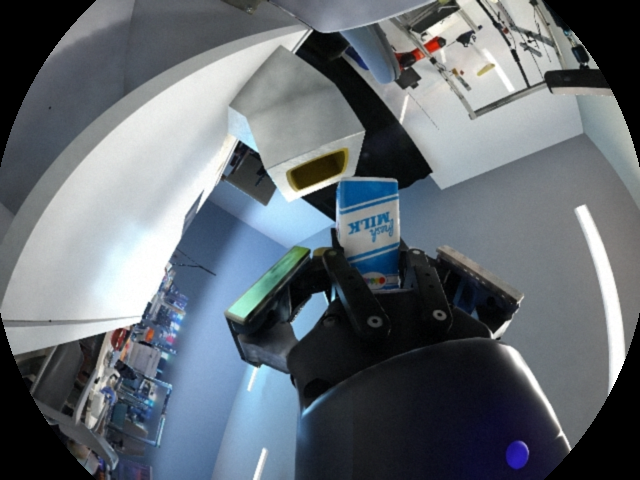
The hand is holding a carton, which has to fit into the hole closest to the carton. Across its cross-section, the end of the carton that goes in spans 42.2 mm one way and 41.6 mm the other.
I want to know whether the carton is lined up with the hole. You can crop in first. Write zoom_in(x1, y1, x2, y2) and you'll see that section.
zoom_in(220, 100, 460, 340)
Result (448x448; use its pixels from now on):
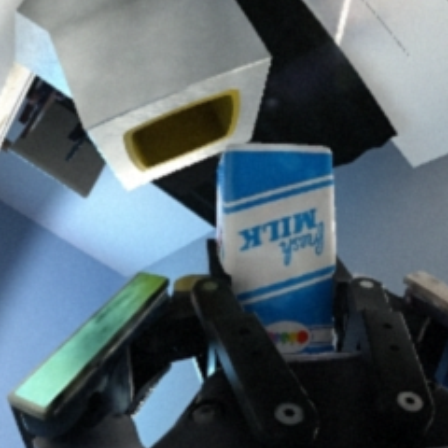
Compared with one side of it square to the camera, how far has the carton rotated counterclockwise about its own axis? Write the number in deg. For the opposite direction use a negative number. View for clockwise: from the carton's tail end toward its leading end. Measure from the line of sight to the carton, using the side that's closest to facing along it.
-11
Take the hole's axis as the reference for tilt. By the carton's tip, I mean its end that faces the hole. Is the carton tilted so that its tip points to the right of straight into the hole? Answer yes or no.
yes
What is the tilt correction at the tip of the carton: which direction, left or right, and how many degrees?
Left, 24°
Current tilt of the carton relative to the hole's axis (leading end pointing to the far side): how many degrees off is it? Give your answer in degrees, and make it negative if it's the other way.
-1
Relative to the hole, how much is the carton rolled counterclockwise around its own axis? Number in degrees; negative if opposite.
-1
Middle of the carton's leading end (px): (269, 157)
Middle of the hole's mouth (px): (184, 134)
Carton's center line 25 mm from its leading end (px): (271, 220)
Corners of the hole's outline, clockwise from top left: (125, 133), (235, 90), (229, 135), (143, 171)
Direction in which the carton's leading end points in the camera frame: [0.00, -1.00, 0.01]
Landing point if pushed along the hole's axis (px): (244, 108)
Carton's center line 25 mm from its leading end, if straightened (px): (297, 214)
